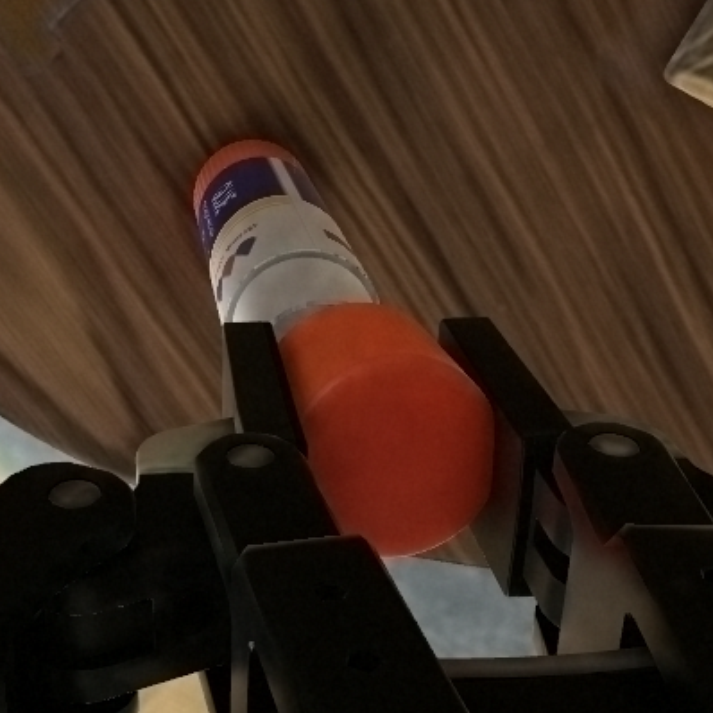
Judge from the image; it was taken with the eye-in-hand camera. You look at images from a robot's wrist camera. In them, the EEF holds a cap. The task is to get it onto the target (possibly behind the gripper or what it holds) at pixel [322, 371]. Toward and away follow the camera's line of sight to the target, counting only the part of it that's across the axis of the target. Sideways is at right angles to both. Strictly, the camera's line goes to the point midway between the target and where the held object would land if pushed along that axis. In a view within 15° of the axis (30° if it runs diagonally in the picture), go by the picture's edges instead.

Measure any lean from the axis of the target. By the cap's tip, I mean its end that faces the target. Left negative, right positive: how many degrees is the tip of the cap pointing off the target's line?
-3°
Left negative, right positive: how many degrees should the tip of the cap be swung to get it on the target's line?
3°
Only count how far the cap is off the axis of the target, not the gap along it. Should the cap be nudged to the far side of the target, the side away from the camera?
Yes
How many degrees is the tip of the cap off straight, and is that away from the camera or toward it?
6°, away from the camera
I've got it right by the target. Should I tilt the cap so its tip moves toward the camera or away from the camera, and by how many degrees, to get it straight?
Tip toward the camera, 6°
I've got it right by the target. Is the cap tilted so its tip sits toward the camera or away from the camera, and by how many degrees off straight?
Tip away from the camera, 6°
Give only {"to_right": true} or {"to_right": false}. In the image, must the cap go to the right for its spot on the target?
{"to_right": false}
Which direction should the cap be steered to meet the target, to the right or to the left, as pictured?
It should be steered to the left.
